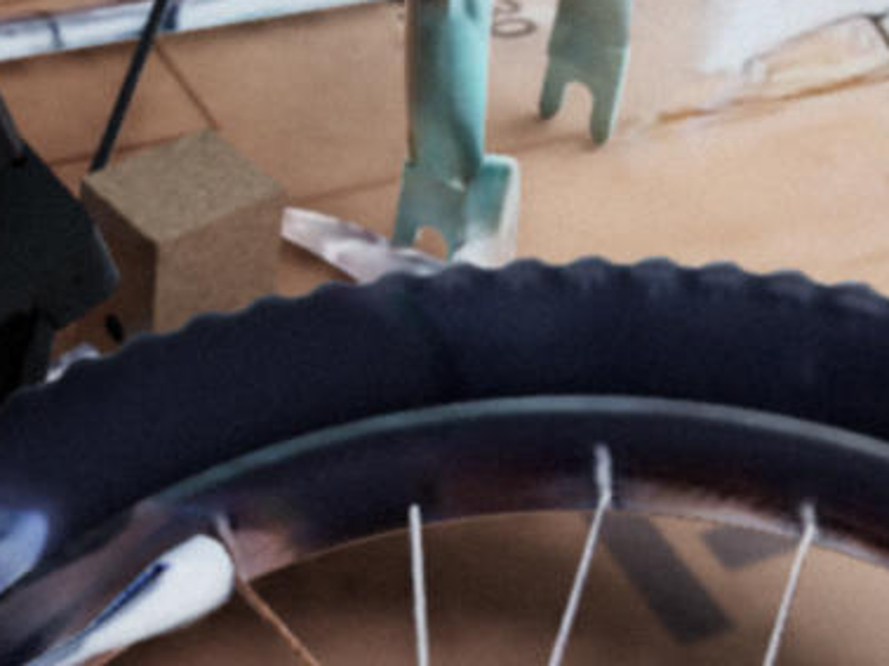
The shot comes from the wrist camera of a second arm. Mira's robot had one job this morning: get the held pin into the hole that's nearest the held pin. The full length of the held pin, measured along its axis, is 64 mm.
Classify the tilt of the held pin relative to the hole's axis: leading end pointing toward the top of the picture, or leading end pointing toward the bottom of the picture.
Up

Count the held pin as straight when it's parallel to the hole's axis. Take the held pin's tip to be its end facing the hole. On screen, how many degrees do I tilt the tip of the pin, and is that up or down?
5°, down

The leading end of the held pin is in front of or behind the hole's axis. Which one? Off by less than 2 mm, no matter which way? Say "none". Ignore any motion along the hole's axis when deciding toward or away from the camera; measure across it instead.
Behind

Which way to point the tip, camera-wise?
Away from the camera.

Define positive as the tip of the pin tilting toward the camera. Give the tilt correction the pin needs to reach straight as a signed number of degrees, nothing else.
-14
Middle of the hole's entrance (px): (114, 328)
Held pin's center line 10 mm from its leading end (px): (63, 371)
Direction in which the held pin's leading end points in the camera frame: [0.80, -0.48, 0.35]
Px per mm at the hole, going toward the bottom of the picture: 3.8
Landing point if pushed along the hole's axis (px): (112, 345)
